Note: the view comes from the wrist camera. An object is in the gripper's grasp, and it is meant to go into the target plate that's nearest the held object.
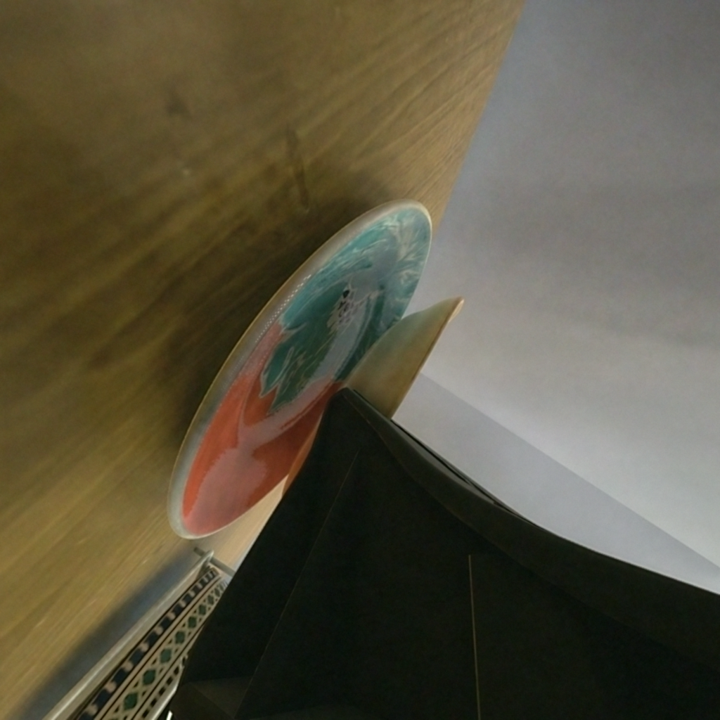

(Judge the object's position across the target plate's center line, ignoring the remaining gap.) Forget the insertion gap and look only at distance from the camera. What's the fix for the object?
Move it toward the camera.
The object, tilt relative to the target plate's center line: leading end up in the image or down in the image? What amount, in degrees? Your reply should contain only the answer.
0°
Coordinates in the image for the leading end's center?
(351, 398)
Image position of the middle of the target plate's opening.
(341, 375)
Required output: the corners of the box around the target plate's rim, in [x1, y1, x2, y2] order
[190, 211, 427, 524]
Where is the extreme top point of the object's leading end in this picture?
(400, 328)
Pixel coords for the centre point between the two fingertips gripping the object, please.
(366, 392)
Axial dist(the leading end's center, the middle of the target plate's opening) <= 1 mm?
no
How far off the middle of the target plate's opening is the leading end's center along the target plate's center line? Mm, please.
11.2 mm
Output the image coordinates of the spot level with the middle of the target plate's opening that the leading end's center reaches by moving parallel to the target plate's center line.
(339, 389)
